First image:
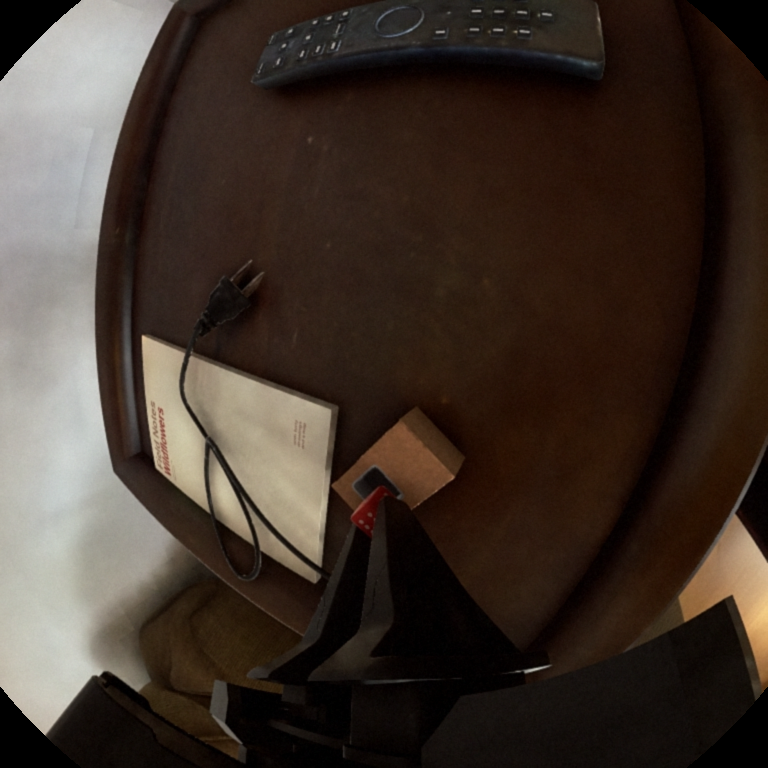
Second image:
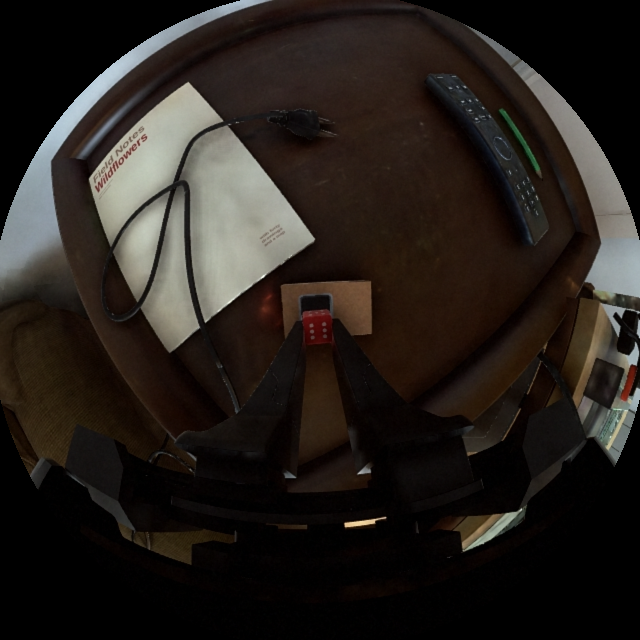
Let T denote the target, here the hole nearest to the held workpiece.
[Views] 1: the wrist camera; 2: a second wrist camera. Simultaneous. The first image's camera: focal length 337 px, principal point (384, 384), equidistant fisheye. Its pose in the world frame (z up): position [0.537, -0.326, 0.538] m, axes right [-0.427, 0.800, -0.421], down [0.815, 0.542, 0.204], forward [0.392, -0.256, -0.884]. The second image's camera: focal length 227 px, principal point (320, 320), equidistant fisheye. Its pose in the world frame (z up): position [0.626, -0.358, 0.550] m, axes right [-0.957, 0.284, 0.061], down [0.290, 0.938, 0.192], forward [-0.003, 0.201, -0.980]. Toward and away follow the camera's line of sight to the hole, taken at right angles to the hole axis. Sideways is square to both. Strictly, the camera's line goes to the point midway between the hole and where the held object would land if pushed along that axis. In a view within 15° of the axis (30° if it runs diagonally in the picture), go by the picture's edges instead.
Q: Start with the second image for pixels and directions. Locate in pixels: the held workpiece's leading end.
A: (316, 322)
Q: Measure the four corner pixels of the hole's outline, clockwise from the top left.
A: (299, 296), (330, 294), (332, 325), (301, 327)
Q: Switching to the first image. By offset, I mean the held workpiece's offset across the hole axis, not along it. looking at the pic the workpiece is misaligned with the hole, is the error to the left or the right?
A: to the right
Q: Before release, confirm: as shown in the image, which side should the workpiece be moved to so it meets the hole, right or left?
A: Left
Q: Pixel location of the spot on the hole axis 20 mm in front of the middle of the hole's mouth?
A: (353, 515)
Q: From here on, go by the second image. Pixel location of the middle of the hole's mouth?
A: (316, 311)
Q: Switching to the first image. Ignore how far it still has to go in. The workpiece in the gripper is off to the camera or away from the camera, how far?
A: Away from the camera, 0.9 mm.
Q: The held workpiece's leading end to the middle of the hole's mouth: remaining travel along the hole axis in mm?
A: 1.7 mm
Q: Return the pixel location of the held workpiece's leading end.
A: (385, 503)
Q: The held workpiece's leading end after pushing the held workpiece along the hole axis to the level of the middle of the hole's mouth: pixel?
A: (386, 501)
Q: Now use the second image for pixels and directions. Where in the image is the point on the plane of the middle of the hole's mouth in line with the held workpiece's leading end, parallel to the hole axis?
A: (316, 322)
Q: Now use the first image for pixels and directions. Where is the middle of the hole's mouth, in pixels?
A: (377, 490)
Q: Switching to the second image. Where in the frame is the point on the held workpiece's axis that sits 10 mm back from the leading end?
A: (317, 328)
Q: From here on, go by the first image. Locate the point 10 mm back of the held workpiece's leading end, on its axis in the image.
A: (375, 517)
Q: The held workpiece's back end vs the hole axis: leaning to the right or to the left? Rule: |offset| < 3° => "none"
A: Right
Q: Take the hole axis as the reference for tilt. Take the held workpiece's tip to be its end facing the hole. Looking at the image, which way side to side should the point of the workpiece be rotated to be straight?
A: Right
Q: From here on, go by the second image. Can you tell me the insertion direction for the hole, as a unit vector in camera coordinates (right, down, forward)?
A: [-0.06, -0.19, 0.98]
